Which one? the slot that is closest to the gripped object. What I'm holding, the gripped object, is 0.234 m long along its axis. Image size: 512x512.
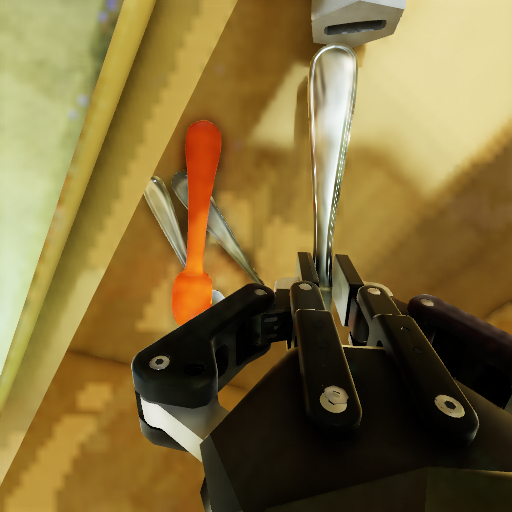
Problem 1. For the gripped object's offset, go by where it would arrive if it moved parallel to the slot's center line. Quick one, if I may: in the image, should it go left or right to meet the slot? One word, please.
right
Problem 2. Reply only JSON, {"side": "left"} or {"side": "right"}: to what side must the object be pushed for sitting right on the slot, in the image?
{"side": "right"}
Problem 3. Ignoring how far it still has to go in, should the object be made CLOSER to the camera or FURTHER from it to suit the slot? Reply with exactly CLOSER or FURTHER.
CLOSER
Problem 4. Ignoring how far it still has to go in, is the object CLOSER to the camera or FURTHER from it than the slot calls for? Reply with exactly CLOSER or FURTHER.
FURTHER
